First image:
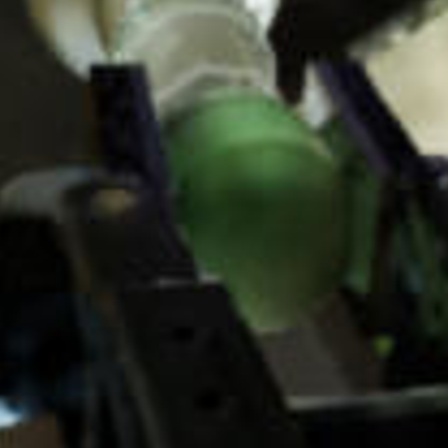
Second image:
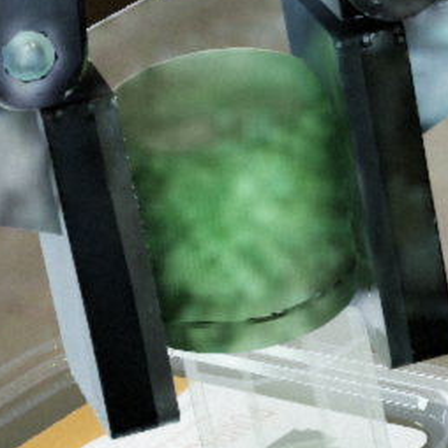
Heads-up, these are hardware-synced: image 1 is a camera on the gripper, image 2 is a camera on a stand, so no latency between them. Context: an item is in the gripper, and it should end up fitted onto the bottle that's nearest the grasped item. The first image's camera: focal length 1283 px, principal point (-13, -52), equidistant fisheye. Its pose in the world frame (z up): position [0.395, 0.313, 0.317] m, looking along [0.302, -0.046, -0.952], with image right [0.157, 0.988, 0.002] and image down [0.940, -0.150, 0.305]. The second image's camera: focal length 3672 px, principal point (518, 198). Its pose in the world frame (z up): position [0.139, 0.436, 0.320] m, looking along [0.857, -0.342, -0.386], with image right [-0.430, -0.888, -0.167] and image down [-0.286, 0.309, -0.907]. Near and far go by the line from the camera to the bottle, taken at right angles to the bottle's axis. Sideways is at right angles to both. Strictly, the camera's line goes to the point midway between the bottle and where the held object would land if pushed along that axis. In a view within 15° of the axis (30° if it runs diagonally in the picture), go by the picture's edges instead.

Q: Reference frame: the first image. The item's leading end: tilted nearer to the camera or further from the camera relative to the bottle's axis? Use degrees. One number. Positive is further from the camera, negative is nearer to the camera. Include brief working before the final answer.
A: Leading end at (228, 177)
20 mm back along its center line: (255, 234)
If it were straight, that would be at (257, 254)
The difference has a component of 19.1 px nearer to the camera
At about 6.95 px/mm, that's 19.1 / 6.95 = 2.7 mm
Its rear end leans asin(2.7 / 20) = 8° that way, so its leading end points further from the camera
Final answer: 8
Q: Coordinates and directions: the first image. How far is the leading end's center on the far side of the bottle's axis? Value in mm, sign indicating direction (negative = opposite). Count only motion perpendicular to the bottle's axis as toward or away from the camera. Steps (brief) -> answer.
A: The first image: leading end at (228, 177), bottle at (215, 131)
The second image: leading end at (243, 290), bottle at (273, 342)
Let g be the gap along the axis, d the offset away from the first image's camera, and s the offset to the right in the first image
s ≈ -0.5 mm
In the first image it looks 6.3 mm out along the axis: 0.47 g + 0.88 d = 6.3
In the second image it looks 6.0 mm out along the axis: 0.91 g + 0.35 d - 0.21 s = 6.0
Solving: g = 4.7 mm, d = 4.7 mm
Final answer: 4.7
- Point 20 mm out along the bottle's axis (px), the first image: (242, 203)
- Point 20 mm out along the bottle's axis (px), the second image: (236, 168)
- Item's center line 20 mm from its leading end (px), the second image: (215, 125)
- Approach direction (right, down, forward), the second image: [0.17, 0.91, 0.39]
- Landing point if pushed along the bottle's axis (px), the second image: (251, 329)
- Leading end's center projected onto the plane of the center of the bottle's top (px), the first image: (223, 161)
